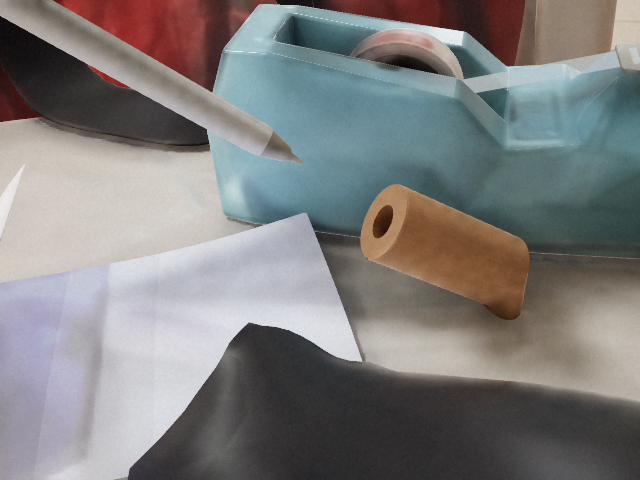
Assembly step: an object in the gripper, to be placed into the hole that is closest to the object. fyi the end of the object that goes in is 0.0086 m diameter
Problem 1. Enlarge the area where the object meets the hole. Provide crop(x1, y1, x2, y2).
crop(220, 50, 510, 340)
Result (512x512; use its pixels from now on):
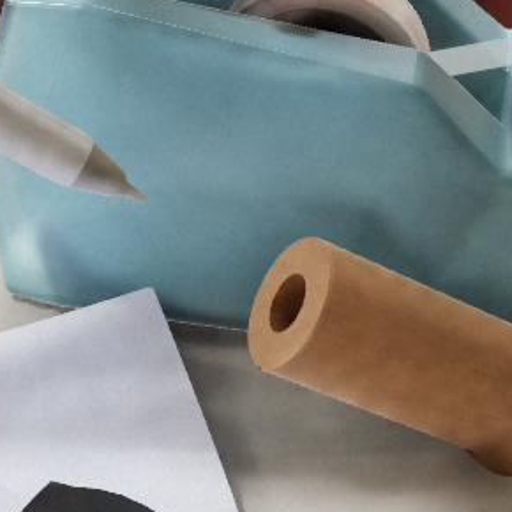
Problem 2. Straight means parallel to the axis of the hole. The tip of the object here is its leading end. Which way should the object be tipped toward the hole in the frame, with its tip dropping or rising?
rising
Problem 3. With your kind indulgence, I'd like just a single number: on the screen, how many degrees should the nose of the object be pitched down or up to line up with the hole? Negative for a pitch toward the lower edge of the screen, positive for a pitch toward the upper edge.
+6°
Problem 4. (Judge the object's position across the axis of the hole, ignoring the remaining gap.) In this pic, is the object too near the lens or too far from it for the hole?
Too near
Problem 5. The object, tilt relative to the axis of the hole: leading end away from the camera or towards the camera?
towards
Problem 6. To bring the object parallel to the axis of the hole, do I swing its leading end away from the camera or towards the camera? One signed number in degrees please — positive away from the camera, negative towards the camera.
8
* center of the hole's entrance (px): (287, 303)
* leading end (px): (146, 200)
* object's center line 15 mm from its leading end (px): (56, 149)
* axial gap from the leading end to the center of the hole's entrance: 30.8 mm
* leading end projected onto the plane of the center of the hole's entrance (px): (316, 273)
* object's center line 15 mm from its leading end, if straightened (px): (54, 160)
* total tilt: 10°
